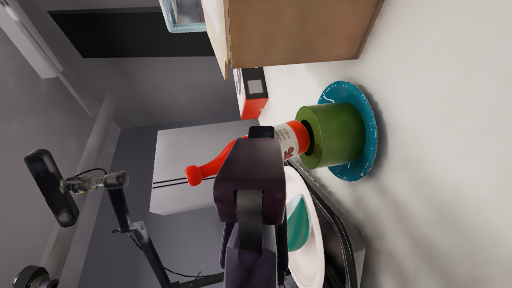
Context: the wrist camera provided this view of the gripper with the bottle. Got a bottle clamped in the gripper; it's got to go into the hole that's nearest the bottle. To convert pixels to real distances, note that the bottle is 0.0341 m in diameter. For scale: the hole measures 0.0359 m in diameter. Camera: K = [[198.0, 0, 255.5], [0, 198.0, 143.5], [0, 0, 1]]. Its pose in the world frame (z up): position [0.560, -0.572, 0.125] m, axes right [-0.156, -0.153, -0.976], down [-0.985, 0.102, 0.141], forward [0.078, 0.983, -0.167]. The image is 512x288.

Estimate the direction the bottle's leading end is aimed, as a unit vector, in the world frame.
[0.20, 0.15, -0.97]
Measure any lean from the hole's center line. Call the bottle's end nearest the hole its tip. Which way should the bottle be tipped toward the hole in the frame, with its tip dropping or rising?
dropping
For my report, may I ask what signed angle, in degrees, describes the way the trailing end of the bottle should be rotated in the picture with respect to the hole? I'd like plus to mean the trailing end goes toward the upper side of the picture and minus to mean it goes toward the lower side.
+11°
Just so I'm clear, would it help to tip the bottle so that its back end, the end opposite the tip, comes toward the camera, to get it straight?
No
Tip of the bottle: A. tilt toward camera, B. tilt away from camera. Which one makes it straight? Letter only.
A
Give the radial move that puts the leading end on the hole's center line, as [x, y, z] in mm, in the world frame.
[-3.3, -1.4, 0.0]
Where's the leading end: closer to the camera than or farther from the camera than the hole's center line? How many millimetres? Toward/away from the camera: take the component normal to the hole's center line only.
Hard to tell from this view: probably between 1.0 mm closer and 9.0 mm farther. I'd look again from closer, or from another side.
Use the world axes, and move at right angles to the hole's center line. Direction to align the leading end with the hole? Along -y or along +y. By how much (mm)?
Hard to tell from this view: somewhere between 8.0 mm -y and 2.0 mm +y. A closer look or another angle would help.
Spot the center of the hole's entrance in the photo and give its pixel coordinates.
(305, 138)
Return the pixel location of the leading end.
(300, 135)
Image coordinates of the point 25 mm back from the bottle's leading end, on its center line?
(278, 143)
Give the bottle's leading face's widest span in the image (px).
33
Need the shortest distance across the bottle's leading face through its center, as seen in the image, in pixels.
18
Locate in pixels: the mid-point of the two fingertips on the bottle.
(262, 143)
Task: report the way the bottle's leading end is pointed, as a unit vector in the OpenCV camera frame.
[0.89, -0.32, 0.33]
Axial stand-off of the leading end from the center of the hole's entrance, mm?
4.7 mm
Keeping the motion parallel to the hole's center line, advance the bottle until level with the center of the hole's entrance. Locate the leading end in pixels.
(304, 134)
